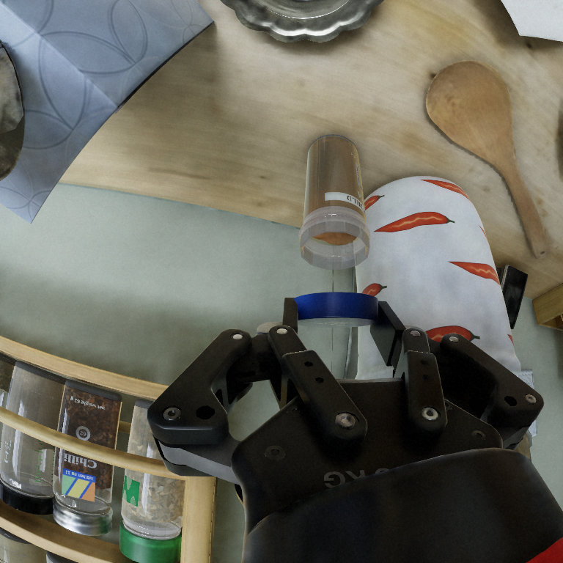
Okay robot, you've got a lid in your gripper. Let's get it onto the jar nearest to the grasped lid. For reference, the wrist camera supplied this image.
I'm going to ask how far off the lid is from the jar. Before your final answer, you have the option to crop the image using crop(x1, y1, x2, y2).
crop(260, 190, 430, 360)
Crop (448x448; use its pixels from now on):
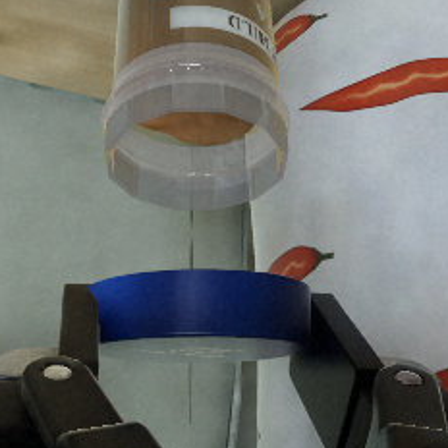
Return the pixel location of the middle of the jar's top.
[196, 164]
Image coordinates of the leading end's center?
[197, 293]
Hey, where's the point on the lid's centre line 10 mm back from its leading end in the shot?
[197, 338]
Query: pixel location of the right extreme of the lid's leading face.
[310, 291]
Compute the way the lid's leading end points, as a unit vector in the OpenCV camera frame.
[0.03, -0.97, 0.26]
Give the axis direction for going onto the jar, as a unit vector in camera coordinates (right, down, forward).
[0.09, -0.88, 0.46]
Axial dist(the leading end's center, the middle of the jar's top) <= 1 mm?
No
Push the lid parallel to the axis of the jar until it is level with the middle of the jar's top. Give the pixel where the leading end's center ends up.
[196, 170]
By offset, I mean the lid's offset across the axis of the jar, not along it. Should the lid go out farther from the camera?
No
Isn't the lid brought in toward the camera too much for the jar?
No
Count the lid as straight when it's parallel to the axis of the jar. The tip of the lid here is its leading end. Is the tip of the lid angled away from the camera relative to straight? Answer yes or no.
no
